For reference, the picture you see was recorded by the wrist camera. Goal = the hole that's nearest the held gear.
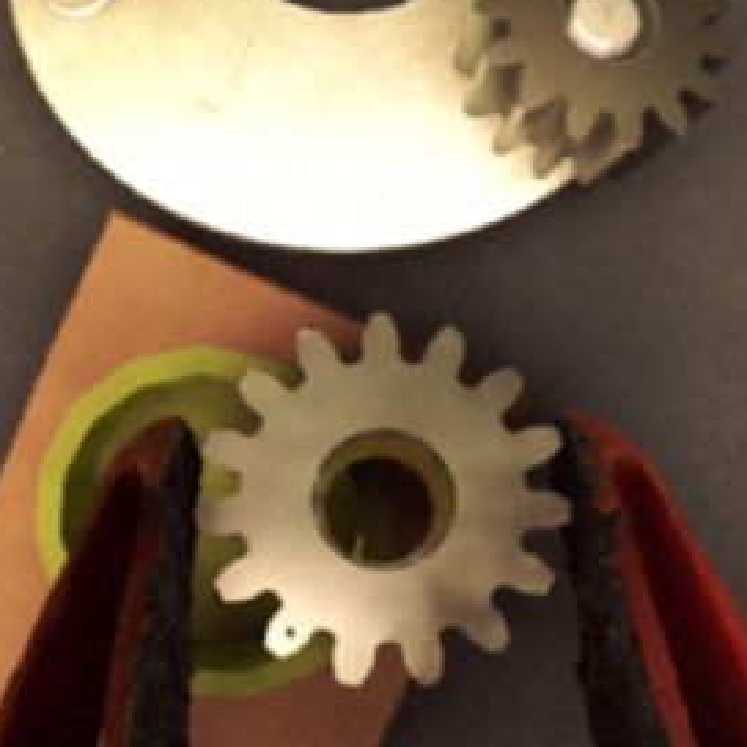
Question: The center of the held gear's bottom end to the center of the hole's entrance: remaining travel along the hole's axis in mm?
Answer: Unclear from nearly end-on: roughly 0 to 13 mm. A look from the side would help.
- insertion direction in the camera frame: [-0.08, 0.18, 0.98]
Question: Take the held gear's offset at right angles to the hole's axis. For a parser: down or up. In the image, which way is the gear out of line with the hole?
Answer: up
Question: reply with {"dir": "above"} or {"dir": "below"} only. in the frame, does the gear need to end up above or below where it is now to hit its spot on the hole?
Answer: {"dir": "below"}
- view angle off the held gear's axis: 3 degrees
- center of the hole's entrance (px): (205,528)
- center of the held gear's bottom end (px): (378,510)
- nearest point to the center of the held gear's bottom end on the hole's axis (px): (197,536)
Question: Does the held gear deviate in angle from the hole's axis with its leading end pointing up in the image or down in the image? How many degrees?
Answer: 12 degrees down
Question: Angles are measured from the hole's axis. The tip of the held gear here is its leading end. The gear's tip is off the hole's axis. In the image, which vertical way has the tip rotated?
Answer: Down
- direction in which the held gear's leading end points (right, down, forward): [-0.07, 0.38, 0.92]
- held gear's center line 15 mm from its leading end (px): (381,504)
